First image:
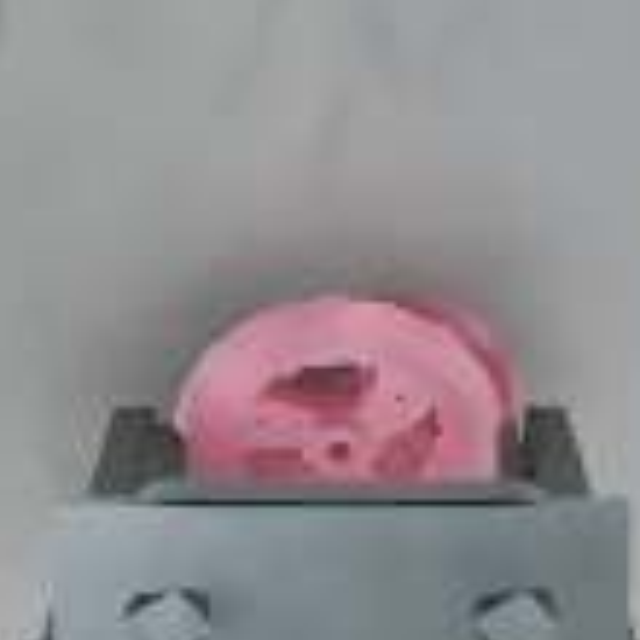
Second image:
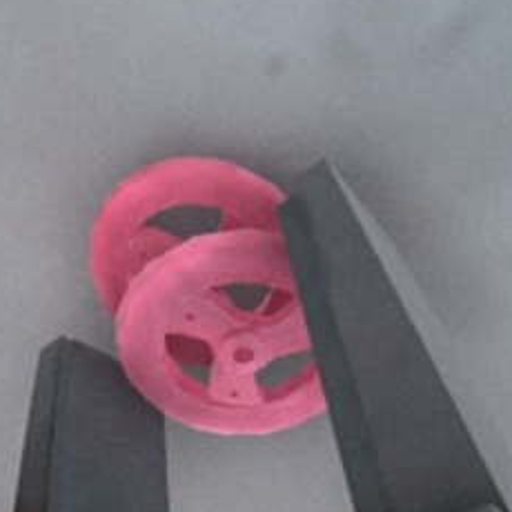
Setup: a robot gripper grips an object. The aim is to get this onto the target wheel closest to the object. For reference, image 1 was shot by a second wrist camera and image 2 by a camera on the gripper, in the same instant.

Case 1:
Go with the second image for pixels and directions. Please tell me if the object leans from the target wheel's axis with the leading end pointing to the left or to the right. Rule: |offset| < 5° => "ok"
Left
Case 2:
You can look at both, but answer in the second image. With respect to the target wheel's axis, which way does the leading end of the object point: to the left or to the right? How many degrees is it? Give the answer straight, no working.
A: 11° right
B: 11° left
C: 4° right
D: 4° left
B
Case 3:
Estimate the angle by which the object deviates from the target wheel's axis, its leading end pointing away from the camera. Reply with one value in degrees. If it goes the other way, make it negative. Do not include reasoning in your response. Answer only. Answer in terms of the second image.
-3
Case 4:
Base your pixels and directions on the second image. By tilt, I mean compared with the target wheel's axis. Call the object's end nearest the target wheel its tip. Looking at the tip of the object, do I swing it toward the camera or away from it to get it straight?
Away
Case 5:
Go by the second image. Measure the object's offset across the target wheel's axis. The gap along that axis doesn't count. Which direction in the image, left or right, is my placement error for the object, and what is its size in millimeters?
Right, 8 mm
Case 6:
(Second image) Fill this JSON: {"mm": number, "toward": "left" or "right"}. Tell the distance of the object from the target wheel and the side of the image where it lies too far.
{"mm": 8, "toward": "right"}
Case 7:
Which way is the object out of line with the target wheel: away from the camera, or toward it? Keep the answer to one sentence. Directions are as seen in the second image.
It is out of line away from the camera.
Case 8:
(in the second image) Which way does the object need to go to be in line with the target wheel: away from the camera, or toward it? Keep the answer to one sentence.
It needs to go toward the camera.
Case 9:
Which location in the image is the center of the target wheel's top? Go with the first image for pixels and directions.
(365, 423)
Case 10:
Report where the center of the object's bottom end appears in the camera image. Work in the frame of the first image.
(339, 417)
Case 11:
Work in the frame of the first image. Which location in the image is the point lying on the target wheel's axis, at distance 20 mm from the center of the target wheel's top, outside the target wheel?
(381, 586)
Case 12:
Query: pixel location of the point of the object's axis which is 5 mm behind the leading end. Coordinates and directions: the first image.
(339, 451)
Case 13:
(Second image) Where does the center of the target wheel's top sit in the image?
(196, 278)
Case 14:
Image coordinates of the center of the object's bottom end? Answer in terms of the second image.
(242, 329)
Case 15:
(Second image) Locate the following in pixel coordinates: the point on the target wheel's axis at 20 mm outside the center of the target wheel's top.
(158, 369)
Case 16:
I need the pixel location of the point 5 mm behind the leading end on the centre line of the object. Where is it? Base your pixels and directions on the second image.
(243, 355)
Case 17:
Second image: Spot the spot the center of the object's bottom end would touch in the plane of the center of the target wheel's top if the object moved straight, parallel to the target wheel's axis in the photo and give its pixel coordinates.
(247, 308)
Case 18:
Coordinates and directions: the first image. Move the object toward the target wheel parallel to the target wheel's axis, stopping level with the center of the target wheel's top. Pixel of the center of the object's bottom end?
(336, 378)
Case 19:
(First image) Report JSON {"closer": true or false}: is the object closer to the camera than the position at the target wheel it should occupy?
{"closer": true}
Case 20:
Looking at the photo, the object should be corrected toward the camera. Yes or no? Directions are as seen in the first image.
No
